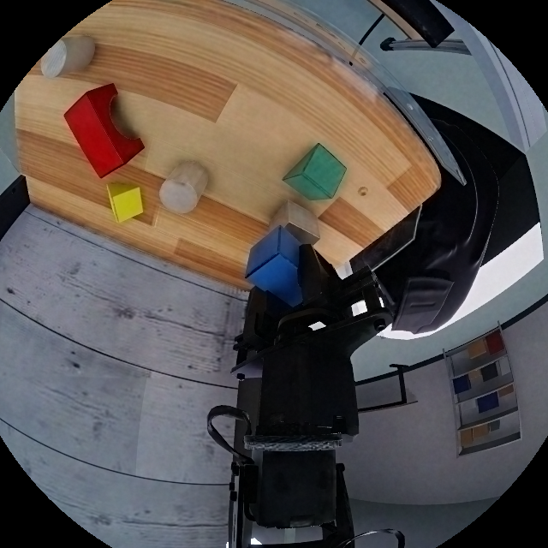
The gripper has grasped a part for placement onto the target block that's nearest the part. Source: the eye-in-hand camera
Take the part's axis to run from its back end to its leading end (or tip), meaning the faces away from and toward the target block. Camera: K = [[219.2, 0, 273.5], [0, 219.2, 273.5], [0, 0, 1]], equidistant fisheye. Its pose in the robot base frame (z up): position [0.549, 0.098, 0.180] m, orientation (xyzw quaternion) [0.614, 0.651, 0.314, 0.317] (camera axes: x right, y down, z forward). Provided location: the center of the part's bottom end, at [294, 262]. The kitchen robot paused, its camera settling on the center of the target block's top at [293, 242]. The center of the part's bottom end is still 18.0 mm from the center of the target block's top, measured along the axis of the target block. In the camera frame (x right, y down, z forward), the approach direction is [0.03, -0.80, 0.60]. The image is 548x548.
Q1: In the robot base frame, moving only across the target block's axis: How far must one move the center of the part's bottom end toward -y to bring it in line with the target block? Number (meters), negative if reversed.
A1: 0.0003

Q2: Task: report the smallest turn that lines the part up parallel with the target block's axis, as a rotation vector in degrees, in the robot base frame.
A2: [-1, 8, 0]

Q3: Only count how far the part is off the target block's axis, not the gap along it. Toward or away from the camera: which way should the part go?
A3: Toward the camera

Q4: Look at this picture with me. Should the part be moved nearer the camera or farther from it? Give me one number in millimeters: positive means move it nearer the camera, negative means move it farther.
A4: +1.6 mm

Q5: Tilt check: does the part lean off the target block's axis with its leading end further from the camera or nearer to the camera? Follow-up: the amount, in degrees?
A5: Further, 8°

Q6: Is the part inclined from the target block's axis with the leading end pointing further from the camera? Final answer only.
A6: Yes

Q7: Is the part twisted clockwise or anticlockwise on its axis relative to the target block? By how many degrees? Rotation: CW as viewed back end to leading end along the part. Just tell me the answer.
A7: Clockwise, 13°

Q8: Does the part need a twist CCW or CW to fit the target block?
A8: It needs a 13° twist CCW.

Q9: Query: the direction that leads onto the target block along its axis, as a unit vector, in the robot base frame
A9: [0.00, 0.00, -1.00]

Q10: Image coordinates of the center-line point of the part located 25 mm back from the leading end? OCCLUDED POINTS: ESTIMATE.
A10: [295, 288]

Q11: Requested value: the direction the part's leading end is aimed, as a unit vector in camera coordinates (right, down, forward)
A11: [0.04, -0.70, 0.71]

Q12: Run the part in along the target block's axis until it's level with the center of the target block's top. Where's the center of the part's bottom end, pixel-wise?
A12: [294, 244]
